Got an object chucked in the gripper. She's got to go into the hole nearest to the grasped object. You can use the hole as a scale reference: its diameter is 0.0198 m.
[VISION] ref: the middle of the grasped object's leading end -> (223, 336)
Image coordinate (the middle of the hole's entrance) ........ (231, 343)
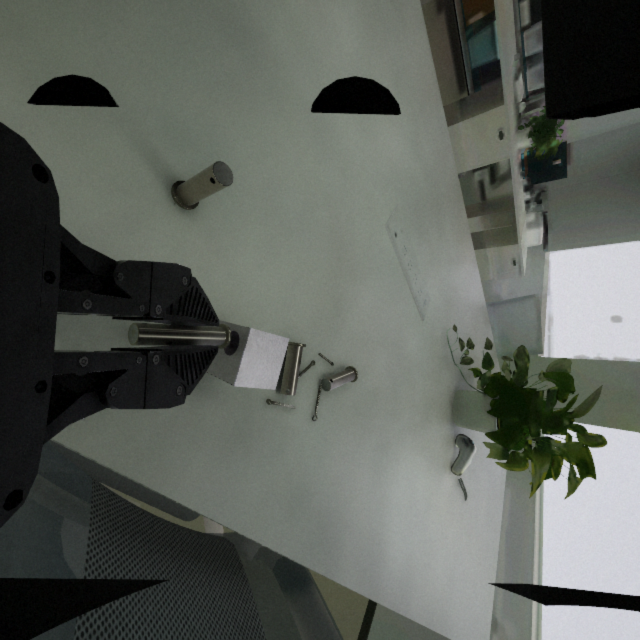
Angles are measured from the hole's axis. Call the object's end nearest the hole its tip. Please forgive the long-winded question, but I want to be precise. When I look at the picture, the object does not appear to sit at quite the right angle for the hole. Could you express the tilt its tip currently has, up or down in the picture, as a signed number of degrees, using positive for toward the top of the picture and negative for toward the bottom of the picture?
+9.5°
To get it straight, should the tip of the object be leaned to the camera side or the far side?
Lean it 5.7° to the camera side.
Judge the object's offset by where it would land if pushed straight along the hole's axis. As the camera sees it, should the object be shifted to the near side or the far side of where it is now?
the far side
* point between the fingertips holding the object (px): (198, 335)
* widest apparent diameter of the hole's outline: 25 px
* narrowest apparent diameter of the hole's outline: 15 px
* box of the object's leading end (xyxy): [215, 323, 231, 348]
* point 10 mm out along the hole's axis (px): (220, 340)
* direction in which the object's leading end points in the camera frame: [0.56, 0.06, 0.82]
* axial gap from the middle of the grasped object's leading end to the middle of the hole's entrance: 10 mm
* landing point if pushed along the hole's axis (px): (235, 338)
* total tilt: 11.1 degrees
